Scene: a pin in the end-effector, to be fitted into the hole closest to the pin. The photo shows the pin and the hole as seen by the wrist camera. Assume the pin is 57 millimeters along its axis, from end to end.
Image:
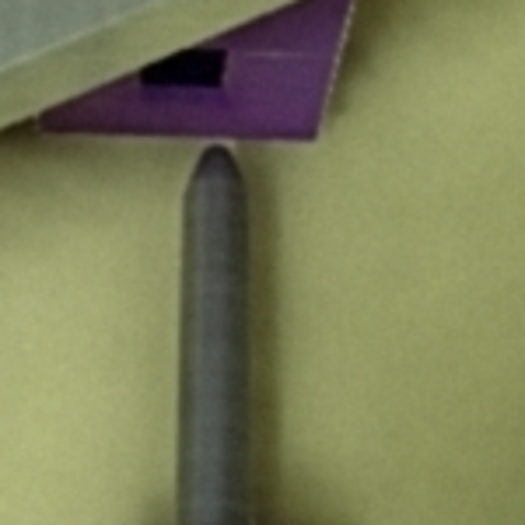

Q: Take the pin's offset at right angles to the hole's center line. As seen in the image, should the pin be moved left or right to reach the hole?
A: Left

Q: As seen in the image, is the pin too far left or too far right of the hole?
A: Too far right

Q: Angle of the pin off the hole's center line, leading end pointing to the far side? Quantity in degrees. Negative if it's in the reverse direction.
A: -2

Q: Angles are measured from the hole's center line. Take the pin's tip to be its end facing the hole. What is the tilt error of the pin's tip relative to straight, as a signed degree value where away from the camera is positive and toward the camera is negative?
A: -2°

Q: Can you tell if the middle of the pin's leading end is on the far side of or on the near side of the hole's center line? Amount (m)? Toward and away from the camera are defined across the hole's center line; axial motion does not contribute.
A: 0.0018 m to the far side
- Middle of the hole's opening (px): [183, 73]
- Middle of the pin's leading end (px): [216, 147]
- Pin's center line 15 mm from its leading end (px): [215, 349]
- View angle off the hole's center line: 60°

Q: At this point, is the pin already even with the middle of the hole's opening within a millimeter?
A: No
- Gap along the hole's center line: 0.0051 m
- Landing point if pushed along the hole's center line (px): [217, 86]
